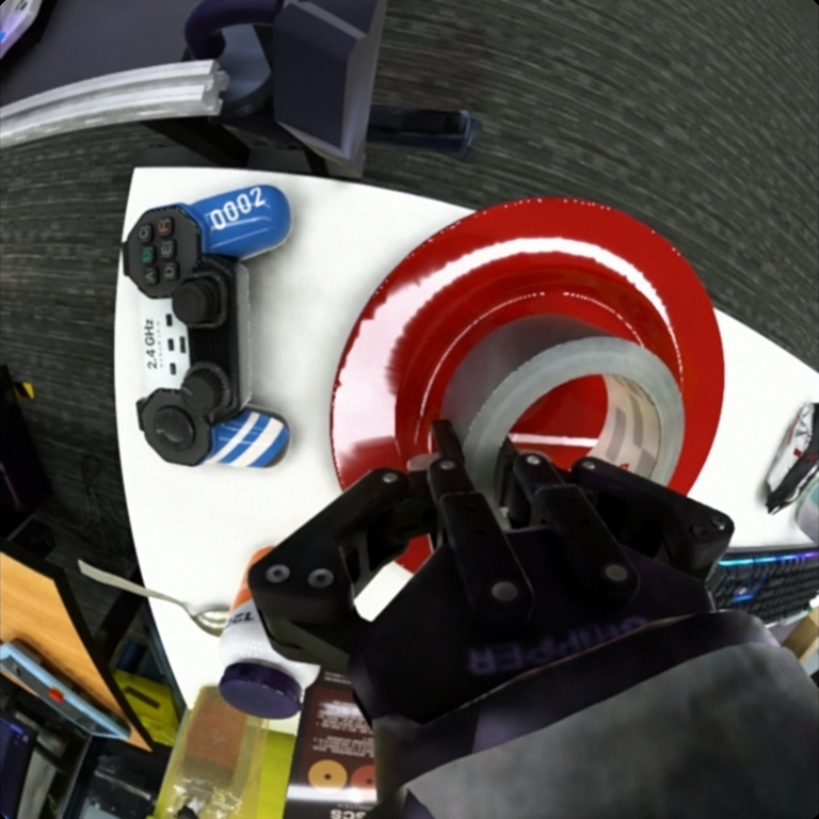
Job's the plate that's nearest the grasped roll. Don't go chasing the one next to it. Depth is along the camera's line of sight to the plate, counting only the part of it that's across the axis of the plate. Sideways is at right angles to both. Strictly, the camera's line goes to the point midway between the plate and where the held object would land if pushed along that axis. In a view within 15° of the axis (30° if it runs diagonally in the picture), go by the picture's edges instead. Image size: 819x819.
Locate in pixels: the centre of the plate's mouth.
(560, 438)
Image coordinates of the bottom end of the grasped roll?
(542, 417)
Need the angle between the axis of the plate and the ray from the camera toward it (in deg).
35 degrees
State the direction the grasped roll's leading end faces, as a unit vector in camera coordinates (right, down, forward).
[-0.07, -0.37, 0.93]
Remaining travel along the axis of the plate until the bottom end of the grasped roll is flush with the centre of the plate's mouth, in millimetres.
20.7 mm
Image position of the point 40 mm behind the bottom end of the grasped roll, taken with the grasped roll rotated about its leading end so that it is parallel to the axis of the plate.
(577, 454)
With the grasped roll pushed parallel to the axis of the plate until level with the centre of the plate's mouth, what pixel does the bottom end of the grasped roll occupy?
(529, 403)
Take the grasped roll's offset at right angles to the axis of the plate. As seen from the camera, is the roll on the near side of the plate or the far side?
near
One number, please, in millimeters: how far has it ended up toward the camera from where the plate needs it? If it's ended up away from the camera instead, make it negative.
+31.2 mm
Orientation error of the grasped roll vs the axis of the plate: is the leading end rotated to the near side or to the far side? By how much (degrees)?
near side, 1 degree
